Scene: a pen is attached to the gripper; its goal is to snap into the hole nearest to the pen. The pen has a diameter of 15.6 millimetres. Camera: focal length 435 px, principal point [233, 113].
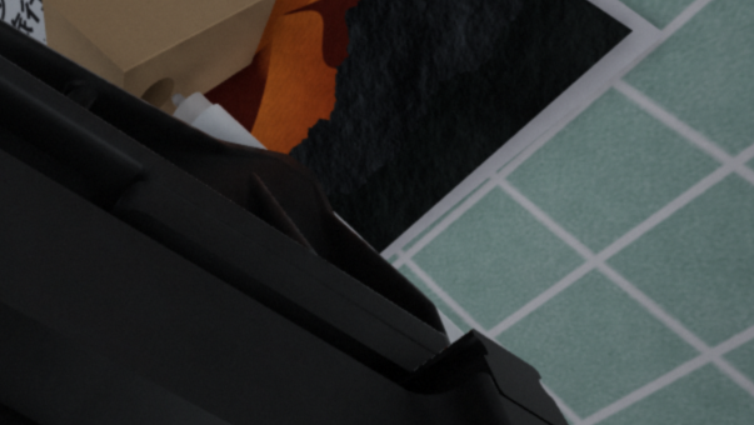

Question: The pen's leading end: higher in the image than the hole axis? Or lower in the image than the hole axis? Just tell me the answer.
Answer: Higher
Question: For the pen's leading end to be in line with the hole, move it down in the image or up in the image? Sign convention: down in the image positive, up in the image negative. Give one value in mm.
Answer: 5
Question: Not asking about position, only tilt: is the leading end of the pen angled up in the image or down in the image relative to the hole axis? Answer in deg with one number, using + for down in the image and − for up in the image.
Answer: -1
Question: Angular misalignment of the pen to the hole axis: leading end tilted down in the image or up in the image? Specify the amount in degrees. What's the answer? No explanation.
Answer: 1° up
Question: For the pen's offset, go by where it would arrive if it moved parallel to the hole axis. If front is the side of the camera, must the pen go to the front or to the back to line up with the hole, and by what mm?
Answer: To the front, 2 mm.
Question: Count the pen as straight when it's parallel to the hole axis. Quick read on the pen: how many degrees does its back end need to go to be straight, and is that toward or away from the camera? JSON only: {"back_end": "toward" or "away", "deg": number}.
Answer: {"back_end": "toward", "deg": 4}
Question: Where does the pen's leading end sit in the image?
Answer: [173, 95]
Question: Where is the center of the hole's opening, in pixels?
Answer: [155, 97]
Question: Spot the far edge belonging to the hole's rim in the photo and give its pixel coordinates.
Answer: [163, 104]
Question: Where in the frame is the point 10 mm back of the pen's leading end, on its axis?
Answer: [194, 115]
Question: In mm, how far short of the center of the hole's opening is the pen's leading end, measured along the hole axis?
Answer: 3 mm
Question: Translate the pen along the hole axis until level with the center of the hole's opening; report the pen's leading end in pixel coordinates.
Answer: [166, 89]
